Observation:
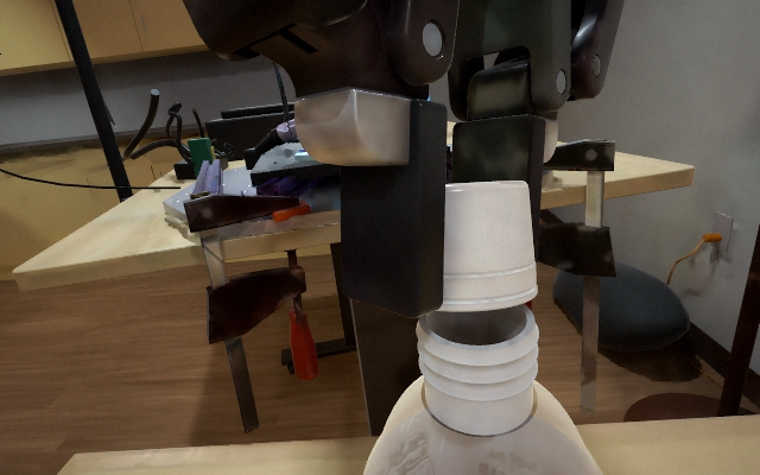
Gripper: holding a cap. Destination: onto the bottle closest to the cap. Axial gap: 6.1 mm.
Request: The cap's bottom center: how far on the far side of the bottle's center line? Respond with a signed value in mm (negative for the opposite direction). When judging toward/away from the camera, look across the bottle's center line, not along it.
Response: 0
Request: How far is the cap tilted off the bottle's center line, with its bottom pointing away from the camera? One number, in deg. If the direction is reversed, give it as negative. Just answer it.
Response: -14
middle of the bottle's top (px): (475, 316)
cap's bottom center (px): (458, 291)
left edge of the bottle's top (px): (418, 316)
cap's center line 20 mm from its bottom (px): (455, 200)
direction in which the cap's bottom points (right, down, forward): [0.05, 0.99, 0.11]
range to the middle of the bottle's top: 9.7 cm
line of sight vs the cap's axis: 76°
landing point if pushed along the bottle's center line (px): (460, 315)
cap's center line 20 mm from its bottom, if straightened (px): (454, 203)
